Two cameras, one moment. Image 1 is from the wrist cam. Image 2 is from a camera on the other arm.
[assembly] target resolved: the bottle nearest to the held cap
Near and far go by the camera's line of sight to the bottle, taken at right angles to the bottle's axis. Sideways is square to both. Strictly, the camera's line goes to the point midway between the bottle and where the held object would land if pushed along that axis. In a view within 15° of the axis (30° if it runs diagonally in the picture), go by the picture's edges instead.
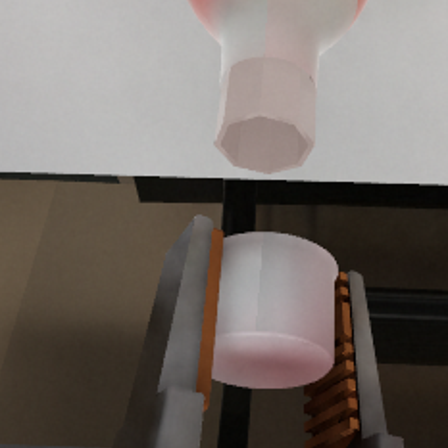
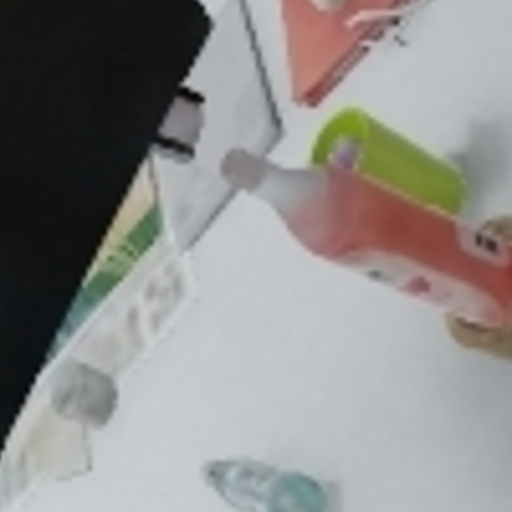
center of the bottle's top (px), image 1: [264, 145]
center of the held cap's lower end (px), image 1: [268, 271]
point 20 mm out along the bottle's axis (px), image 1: [258, 215]
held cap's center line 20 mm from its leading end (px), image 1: [262, 354]
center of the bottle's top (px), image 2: [230, 162]
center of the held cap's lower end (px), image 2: [191, 129]
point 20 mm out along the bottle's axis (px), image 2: [201, 147]
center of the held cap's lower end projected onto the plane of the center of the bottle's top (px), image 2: [235, 152]
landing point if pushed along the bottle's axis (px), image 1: [275, 163]
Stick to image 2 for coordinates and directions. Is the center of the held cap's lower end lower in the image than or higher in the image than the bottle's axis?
higher
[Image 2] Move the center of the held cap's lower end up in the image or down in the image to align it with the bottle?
down
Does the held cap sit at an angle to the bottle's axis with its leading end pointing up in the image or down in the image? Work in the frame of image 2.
up
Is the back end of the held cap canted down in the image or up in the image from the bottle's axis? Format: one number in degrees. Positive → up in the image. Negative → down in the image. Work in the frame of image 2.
-4
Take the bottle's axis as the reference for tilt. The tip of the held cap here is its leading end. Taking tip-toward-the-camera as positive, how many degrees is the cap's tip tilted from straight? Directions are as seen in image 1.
-5 degrees
